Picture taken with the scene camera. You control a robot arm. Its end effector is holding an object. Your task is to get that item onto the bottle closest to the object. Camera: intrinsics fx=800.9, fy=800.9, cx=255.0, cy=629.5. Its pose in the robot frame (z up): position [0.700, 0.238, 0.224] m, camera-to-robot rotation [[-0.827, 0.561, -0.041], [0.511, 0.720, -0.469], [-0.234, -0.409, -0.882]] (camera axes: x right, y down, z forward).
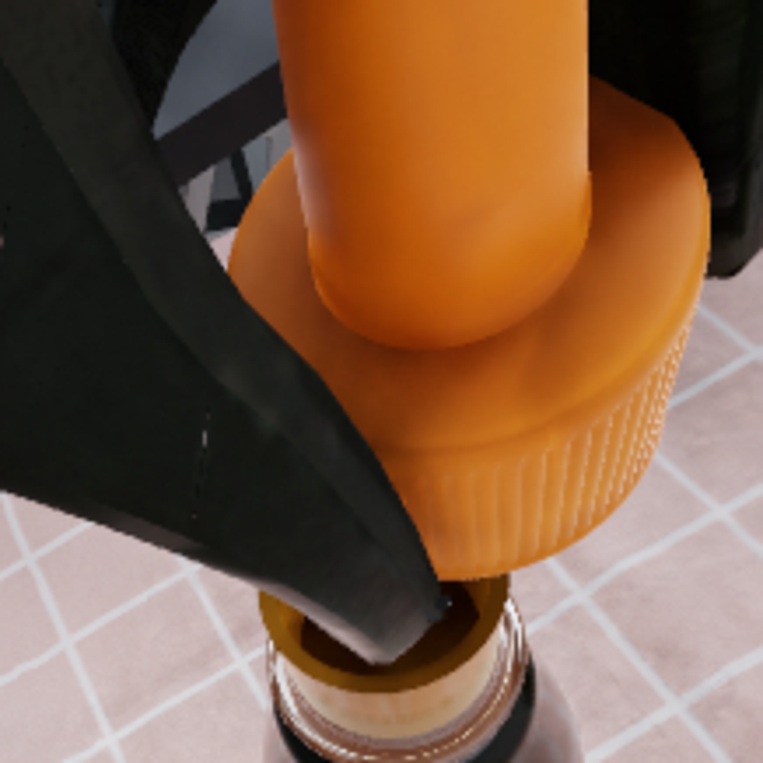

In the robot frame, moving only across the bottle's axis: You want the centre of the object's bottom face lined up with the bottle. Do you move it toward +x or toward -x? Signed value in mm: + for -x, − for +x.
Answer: -10.9

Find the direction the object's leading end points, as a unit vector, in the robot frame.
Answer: [-0.13, -0.08, -0.99]

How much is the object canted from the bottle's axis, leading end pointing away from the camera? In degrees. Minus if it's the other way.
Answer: 8

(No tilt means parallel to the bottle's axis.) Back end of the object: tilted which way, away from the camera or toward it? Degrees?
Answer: Toward the camera, 8°

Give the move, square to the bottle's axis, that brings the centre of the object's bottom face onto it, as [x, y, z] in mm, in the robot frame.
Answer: [10.9, 0.9, 0.0]

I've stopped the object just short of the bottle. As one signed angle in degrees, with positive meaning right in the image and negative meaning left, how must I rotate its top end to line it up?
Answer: 4°

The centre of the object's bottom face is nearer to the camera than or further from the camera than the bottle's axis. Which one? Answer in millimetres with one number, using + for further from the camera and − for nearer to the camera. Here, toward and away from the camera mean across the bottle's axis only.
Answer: 6.5

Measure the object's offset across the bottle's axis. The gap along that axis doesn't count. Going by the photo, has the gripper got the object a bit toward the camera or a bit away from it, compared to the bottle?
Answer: A bit away from the camera, 6.5 mm.

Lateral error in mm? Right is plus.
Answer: 8.8 mm

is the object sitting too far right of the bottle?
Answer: yes

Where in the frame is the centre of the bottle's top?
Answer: (378, 575)

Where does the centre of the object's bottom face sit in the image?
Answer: (459, 407)

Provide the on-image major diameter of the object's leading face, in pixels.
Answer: 390

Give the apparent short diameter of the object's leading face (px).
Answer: 324

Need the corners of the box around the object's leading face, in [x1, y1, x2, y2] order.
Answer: [281, 250, 665, 582]

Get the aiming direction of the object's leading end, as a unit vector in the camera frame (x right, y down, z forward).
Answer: [0.30, 0.28, 0.91]

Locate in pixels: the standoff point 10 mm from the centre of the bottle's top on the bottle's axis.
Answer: (368, 523)

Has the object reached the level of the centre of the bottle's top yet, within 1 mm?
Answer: no

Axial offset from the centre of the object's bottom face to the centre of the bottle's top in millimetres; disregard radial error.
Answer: 16.1 mm

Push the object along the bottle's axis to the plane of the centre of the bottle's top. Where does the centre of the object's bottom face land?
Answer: (461, 510)

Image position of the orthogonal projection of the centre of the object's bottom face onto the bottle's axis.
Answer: (360, 485)
